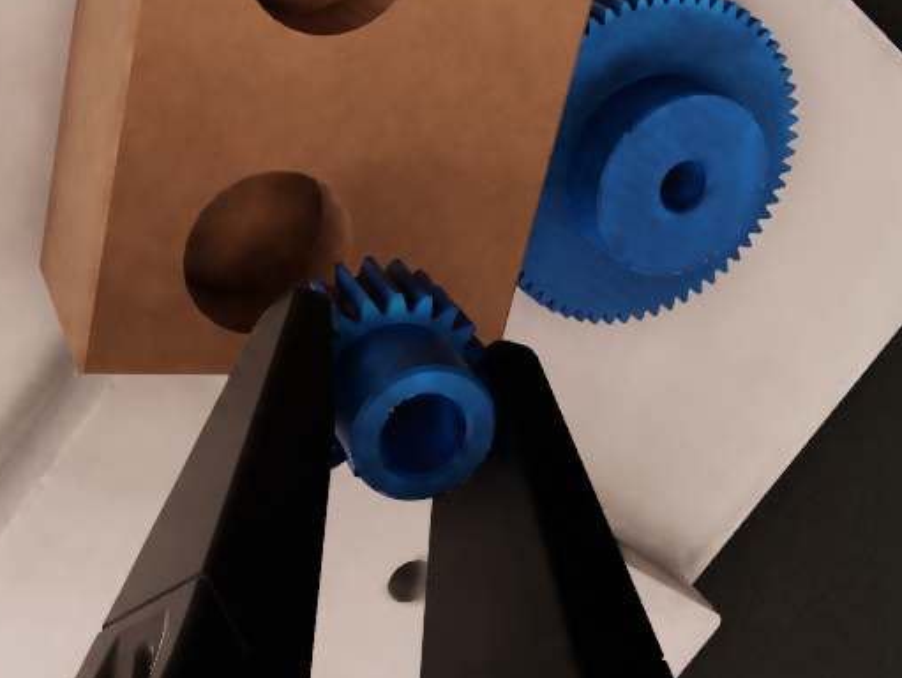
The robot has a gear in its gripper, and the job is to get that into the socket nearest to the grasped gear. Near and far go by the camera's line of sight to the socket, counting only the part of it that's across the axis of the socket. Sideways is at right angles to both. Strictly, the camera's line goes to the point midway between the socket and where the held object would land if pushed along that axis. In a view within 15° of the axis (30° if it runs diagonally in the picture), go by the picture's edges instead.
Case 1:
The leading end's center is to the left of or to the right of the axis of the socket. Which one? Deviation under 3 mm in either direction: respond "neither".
neither
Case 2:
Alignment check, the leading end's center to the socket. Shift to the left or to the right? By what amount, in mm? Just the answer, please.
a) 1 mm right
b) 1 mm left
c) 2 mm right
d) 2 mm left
d
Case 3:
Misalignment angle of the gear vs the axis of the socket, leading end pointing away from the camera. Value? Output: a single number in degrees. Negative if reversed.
5
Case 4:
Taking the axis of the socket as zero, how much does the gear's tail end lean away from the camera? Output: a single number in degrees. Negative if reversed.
-5
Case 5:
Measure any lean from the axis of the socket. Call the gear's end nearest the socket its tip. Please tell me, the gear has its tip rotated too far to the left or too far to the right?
Too far to the right.
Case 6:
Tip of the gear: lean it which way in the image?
Left
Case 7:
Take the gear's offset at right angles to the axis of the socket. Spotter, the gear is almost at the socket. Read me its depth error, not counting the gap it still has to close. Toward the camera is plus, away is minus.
+2 mm
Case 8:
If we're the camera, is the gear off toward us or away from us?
toward us
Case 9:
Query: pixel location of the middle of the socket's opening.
[270, 254]
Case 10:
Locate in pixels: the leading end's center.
[363, 345]
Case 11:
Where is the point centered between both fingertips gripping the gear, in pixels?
[381, 327]
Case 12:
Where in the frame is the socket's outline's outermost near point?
[220, 191]
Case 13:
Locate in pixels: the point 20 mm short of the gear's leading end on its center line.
[423, 433]
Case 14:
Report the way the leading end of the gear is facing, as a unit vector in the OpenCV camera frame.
[-0.24, -0.31, 0.92]
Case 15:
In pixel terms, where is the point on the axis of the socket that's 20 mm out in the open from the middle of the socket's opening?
[321, 320]
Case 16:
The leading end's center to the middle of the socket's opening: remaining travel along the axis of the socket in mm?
32 mm
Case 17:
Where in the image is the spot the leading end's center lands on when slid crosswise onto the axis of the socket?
[356, 366]
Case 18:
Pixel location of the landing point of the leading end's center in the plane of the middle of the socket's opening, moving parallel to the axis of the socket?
[275, 236]
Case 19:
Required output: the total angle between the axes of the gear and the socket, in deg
6°
